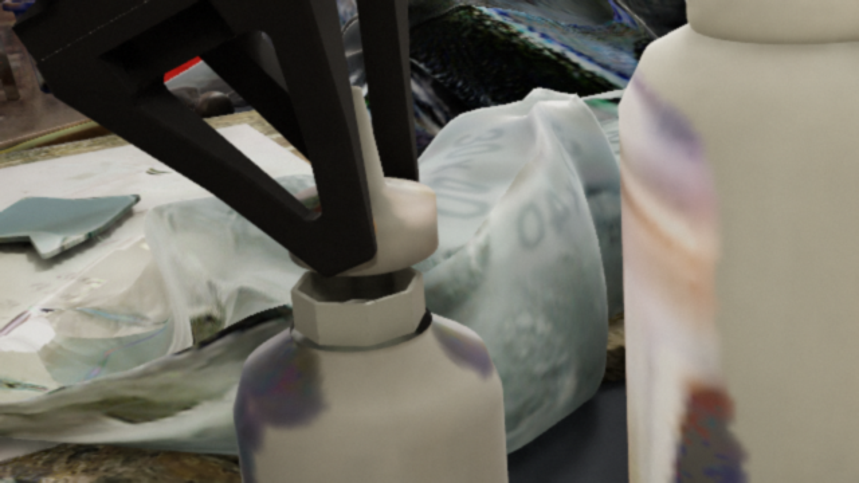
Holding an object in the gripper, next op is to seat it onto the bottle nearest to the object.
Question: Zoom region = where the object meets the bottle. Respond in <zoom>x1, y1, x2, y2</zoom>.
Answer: <zoom>180, 0, 570, 390</zoom>
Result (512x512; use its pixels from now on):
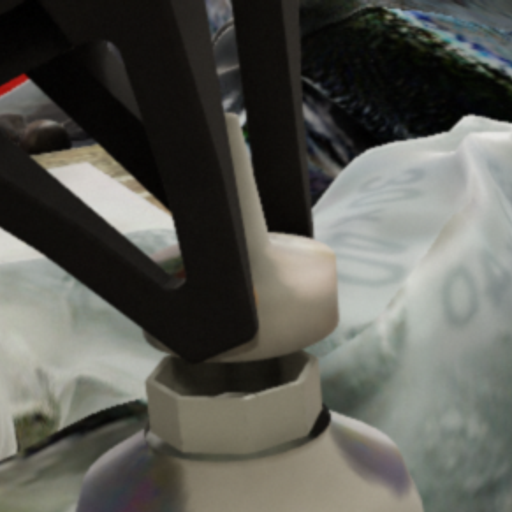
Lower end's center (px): (241, 327)
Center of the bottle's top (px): (231, 368)
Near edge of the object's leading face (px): (245, 364)
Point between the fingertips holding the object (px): (257, 309)
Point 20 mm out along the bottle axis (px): (220, 264)
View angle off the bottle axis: 69°
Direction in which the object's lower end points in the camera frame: [0.05, 0.93, 0.35]
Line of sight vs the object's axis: 69°
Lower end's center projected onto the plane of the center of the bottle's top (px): (242, 341)
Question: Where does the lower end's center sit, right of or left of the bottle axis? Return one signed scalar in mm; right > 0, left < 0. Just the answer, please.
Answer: 2.5
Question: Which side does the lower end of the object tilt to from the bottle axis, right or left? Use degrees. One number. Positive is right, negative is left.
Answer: -1
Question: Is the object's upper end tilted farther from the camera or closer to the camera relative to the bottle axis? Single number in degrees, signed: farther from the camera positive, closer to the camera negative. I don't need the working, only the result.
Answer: -1
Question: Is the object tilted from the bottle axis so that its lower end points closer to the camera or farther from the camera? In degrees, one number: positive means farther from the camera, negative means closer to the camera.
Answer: 1
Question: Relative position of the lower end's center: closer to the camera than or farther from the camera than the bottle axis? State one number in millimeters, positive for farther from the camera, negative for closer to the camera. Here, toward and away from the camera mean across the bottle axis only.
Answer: 13.6
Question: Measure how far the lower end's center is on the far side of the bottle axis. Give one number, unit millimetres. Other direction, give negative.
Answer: 13.6
